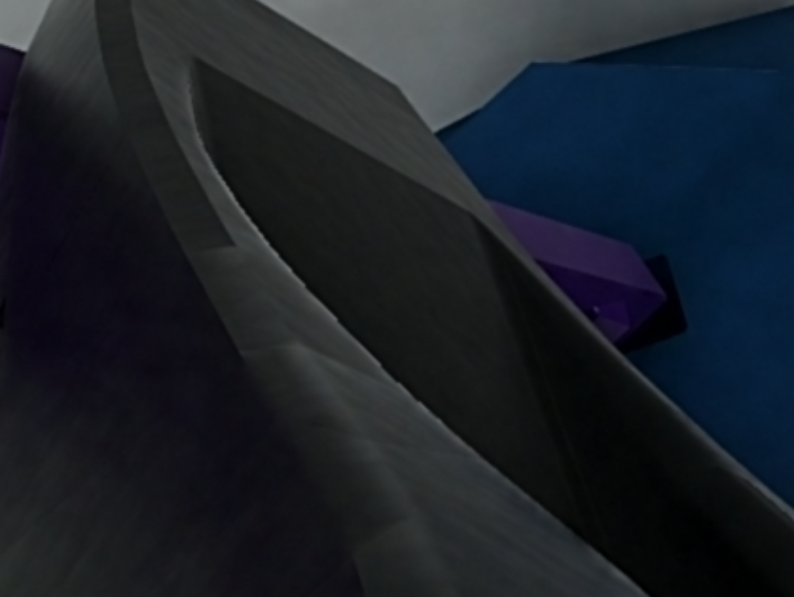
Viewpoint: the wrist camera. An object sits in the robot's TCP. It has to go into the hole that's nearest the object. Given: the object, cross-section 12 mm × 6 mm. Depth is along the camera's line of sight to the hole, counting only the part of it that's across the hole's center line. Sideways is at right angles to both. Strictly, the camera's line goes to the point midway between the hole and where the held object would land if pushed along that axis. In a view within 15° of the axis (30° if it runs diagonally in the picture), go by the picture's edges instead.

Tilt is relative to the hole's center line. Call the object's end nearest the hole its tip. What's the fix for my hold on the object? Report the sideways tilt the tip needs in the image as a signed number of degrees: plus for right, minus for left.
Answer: -22.5°
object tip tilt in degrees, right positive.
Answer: 22.5
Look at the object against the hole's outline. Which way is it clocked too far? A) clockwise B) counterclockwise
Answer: B
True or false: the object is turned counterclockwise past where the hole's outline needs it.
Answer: True
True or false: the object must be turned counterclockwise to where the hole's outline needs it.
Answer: False
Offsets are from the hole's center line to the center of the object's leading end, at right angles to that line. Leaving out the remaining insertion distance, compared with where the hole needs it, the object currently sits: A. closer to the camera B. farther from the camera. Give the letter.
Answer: A
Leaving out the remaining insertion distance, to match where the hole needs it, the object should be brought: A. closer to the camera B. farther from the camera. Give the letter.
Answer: B
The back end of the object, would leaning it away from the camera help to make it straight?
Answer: Yes
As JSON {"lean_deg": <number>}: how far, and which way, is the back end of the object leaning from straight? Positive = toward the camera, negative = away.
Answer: {"lean_deg": 12.3}
